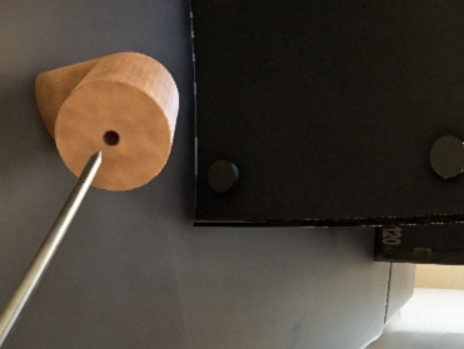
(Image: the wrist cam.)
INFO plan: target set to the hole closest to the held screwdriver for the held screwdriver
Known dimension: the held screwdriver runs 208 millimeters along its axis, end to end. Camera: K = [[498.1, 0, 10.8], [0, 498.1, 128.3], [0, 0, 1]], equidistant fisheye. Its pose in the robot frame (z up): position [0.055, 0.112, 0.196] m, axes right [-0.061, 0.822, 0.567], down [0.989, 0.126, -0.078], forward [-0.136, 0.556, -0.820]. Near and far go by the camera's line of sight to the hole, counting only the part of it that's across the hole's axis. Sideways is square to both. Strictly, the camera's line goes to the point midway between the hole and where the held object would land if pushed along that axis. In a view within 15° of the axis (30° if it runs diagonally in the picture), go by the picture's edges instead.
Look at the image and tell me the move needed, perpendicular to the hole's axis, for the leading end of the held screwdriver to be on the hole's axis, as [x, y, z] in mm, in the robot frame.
[0.3, 1.0, 1.4]
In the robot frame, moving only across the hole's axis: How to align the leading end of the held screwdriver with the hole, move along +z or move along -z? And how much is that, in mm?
+z, 1.4 mm
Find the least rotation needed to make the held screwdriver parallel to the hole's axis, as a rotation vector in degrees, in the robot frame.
[-1, -2, -2]
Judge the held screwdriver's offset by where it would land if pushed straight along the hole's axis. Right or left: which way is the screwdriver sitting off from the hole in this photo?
left
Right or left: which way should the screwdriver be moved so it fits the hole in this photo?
right
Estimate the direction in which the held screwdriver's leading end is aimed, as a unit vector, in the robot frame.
[-0.54, 0.72, -0.43]
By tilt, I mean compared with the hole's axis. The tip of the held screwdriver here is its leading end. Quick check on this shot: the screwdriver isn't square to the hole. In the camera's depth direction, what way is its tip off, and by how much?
Toward the camera, 3°
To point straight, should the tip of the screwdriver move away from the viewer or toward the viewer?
away
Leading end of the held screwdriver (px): (99, 151)
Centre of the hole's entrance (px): (111, 138)
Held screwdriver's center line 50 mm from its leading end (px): (53, 239)
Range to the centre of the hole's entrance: 18.0 cm
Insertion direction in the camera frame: [0.37, -0.36, 0.86]
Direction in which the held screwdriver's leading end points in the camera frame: [0.38, -0.41, 0.83]
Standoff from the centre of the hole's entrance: 12.9 mm
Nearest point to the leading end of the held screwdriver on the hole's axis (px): (104, 152)
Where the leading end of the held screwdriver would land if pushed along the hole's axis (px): (106, 137)
